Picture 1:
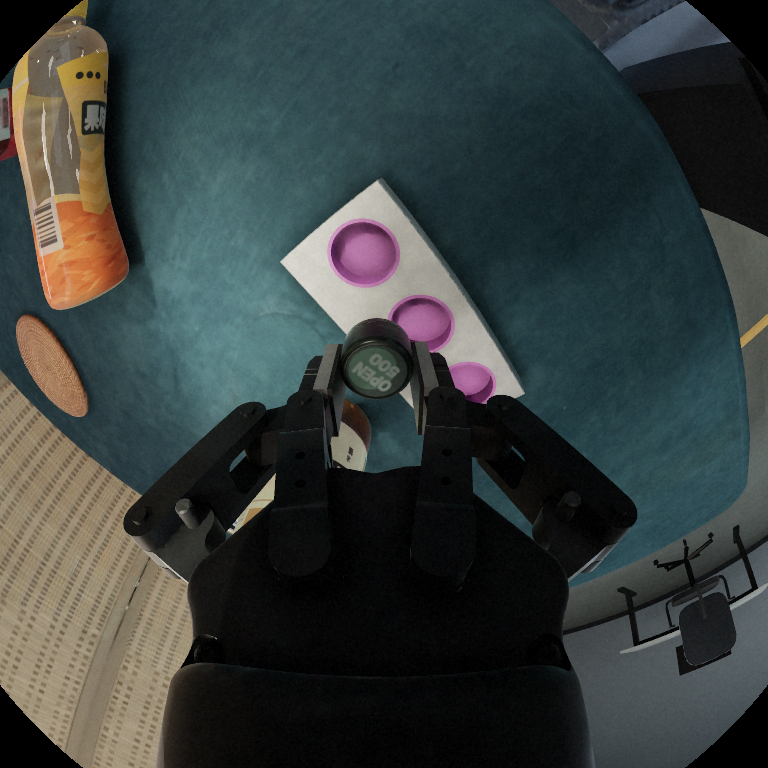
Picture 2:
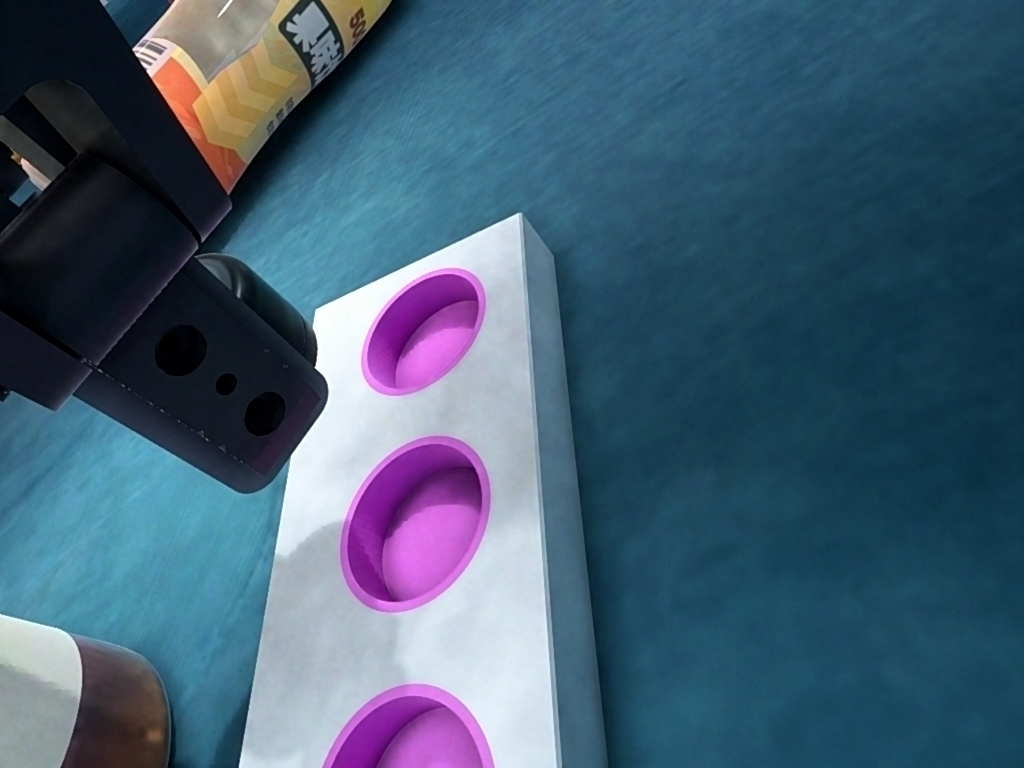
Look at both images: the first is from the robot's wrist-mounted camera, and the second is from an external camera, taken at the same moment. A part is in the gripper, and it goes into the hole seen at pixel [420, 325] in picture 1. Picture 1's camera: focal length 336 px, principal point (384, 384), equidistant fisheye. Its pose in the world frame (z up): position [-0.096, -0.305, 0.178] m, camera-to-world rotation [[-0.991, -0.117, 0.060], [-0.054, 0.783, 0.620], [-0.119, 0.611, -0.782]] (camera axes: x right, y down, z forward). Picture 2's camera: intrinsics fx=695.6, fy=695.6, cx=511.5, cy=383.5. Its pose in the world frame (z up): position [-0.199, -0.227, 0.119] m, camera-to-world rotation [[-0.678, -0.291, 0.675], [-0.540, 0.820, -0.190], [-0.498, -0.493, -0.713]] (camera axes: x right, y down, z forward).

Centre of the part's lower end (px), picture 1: (377, 348)
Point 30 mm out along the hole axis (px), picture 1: (419, 356)
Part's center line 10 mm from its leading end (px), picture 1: (376, 360)
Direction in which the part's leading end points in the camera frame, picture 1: [-0.01, -0.58, 0.82]
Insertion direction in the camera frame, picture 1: [0.12, -0.61, 0.78]
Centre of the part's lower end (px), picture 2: (249, 379)
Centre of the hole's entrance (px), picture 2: (411, 518)
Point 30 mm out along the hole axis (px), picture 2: (303, 454)
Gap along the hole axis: 35.6 mm
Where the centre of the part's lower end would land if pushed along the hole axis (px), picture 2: (375, 460)
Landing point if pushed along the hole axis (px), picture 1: (386, 313)

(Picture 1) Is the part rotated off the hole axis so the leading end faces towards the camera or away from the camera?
Away

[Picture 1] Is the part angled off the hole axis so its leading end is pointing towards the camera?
No

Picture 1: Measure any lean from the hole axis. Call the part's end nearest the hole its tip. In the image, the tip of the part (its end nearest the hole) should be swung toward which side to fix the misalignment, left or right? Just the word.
right

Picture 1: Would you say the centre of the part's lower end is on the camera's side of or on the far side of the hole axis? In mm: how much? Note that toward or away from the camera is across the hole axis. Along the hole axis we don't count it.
Camera's side, 4.3 mm

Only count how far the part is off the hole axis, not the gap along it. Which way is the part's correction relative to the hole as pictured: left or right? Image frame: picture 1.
Right

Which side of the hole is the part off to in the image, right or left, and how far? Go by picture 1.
Left, 19.2 mm
